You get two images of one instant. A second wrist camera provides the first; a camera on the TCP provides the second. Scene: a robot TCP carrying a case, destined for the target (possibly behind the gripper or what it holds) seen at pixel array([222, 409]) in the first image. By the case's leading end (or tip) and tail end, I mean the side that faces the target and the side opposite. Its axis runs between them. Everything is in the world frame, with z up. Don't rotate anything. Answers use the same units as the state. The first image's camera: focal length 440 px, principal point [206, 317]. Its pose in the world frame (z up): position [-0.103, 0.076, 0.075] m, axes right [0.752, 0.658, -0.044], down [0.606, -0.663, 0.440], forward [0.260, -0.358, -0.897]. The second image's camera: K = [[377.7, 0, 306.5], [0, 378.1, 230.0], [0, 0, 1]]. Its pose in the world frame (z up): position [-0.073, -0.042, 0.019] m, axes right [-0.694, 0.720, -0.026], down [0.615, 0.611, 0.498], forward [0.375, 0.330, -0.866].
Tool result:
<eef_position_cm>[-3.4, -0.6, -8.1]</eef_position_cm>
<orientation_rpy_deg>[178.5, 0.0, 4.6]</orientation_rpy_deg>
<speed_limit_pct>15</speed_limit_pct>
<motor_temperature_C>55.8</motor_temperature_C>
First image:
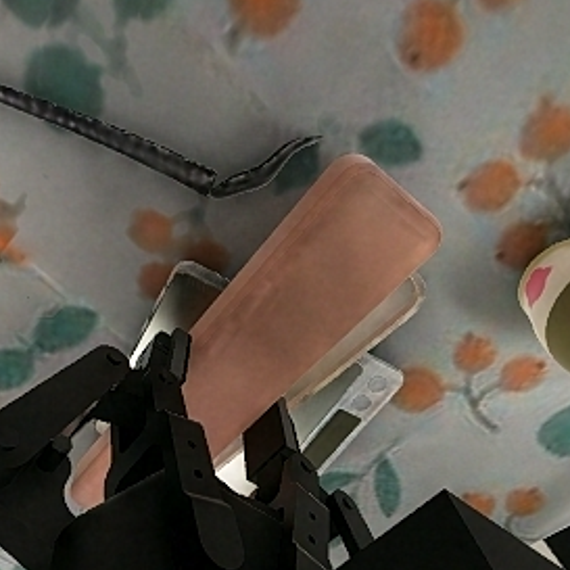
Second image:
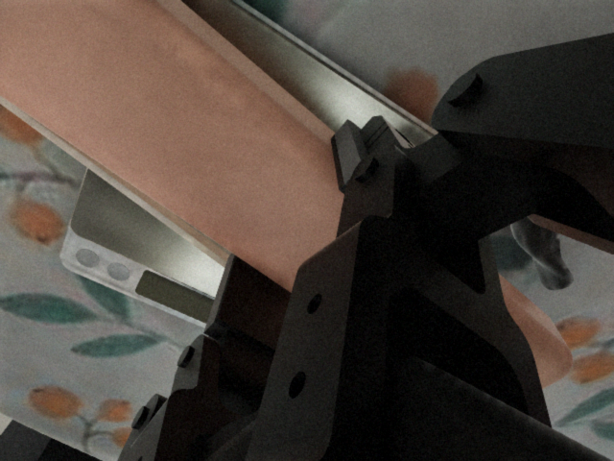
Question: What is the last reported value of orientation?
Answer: [178.5, 0.0, 4.6]
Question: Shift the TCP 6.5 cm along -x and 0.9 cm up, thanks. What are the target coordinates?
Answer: [-9.9, -0.6, -7.2]
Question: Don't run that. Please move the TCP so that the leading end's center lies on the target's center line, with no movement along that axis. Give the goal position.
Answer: [-1.6, -2.5, -8.1]
